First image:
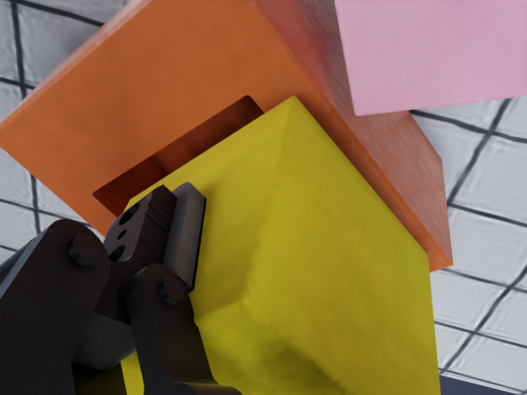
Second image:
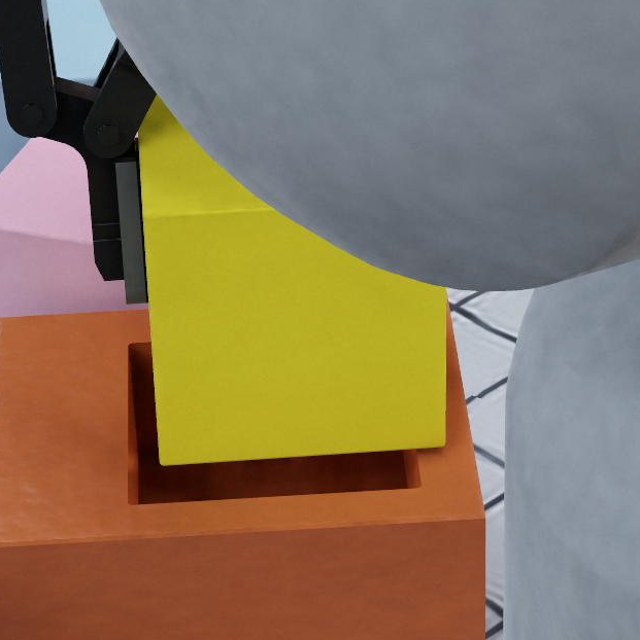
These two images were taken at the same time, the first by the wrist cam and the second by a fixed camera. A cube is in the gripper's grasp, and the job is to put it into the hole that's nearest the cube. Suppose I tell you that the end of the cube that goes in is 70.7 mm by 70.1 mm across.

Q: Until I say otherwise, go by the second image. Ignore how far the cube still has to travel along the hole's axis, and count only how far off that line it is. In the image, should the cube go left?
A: Yes

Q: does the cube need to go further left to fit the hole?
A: yes

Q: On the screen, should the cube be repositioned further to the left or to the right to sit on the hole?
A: It should be repositioned further to the left.

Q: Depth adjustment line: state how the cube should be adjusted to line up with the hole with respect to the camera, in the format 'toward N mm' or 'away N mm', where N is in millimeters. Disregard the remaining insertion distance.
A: toward 12.8 mm
